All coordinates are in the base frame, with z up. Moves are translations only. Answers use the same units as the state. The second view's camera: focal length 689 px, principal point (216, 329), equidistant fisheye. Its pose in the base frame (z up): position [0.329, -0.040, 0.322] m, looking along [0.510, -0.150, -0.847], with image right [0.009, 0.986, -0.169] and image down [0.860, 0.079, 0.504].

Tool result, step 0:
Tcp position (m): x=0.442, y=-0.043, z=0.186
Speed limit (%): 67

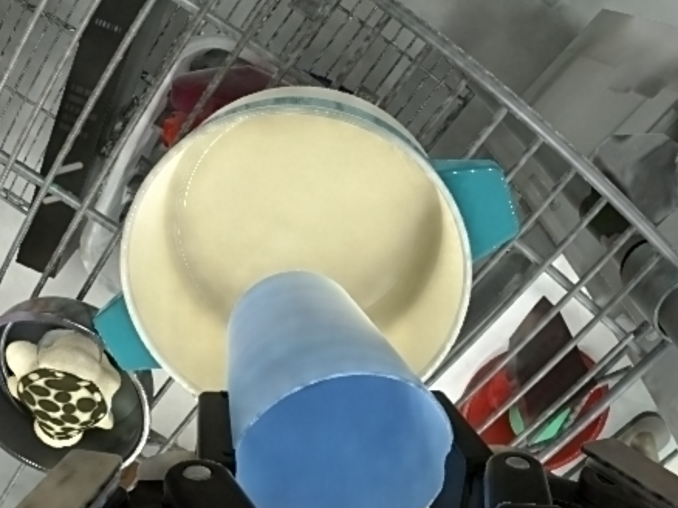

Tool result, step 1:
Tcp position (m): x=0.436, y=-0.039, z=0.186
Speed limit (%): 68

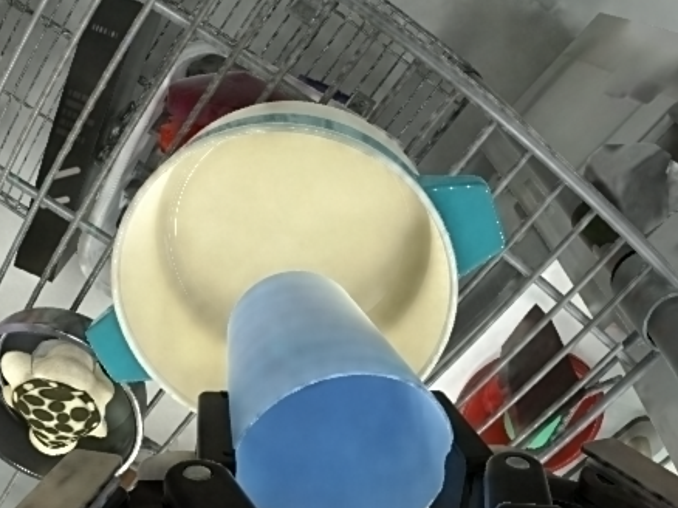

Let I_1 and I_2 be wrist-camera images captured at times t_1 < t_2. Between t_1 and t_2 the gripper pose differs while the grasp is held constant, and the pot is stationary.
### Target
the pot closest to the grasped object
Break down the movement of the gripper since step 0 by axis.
x=-0.006, y=0.004, z=0.000
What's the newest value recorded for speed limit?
68%
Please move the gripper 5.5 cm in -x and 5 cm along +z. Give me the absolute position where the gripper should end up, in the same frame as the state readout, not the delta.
x=0.381, y=-0.039, z=0.236
